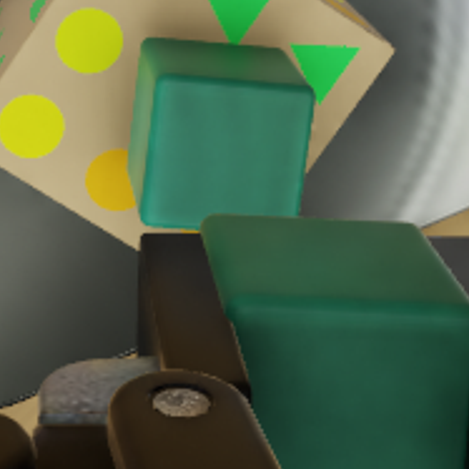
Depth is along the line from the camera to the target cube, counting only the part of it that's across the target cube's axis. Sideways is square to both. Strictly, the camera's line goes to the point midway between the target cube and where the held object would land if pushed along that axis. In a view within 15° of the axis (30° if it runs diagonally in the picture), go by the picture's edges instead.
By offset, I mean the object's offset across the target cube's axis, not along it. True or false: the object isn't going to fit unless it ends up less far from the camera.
False
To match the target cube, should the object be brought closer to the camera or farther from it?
Farther
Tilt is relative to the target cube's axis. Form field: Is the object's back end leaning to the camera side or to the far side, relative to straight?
The back end leans 2° to the camera side.
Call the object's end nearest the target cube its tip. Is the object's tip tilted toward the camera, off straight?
No.
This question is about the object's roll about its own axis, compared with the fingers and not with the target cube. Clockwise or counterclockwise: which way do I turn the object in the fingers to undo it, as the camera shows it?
counterclockwise
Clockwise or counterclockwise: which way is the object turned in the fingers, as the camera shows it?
clockwise
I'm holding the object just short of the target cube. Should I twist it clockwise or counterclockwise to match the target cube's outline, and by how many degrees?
Clockwise, 3 degrees.
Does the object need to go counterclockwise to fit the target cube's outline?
No
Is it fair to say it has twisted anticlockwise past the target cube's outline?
Yes
